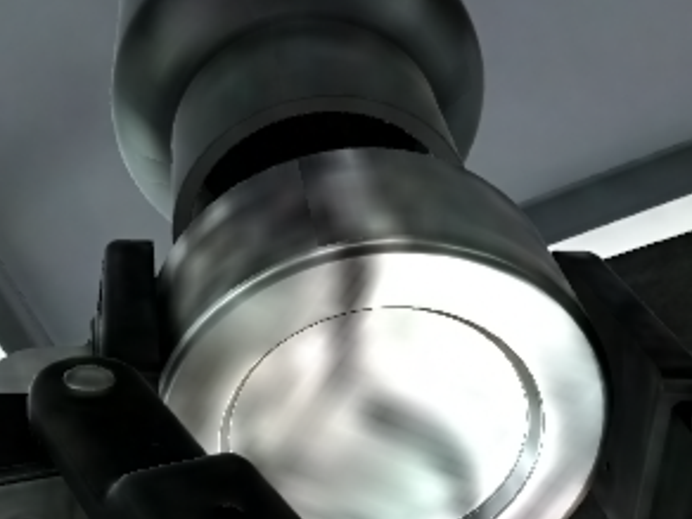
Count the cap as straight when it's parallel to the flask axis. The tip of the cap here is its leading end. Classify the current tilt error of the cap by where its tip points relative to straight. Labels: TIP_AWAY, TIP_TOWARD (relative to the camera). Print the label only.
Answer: TIP_AWAY
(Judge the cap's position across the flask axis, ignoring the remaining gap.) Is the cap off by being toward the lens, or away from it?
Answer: Toward the lens, 2.5 mm.
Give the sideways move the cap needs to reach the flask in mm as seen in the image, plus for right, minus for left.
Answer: -0.9 mm
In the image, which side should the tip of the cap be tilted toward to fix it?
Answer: Right
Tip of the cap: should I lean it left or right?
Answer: Right.
